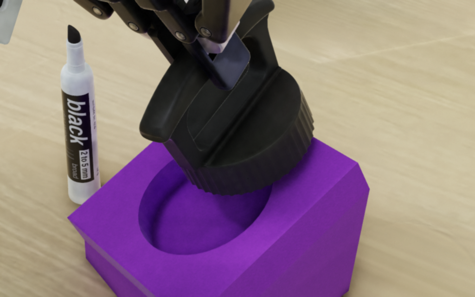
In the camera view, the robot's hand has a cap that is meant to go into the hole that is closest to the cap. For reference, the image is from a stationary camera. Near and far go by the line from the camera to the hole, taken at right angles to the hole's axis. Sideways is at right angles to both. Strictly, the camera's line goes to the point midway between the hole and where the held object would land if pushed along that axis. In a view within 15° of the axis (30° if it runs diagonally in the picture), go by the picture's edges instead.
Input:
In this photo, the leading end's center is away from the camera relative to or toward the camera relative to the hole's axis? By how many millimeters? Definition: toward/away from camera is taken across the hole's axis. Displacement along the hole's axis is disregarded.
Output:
Away, 8 mm
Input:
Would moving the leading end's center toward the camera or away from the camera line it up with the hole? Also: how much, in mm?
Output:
Toward, 8 mm
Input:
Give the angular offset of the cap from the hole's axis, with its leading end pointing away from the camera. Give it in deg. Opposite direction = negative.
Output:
1
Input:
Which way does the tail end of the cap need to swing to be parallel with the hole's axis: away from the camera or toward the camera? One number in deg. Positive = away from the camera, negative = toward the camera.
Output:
1
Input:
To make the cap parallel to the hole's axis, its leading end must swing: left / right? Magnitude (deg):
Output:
Right, 2°
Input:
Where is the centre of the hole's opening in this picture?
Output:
(204, 195)
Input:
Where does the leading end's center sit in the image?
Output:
(246, 141)
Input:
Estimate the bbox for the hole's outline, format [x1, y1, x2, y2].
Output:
[138, 140, 272, 254]
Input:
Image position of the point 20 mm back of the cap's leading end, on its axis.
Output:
(233, 113)
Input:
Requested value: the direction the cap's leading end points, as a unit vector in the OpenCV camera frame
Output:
[0.33, 0.66, 0.68]
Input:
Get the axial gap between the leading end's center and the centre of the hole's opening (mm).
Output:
9 mm
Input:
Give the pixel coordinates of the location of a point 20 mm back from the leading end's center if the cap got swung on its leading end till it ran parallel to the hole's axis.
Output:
(231, 113)
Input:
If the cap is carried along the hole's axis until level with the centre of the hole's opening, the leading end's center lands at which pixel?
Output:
(253, 153)
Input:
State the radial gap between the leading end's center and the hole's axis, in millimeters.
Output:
32 mm
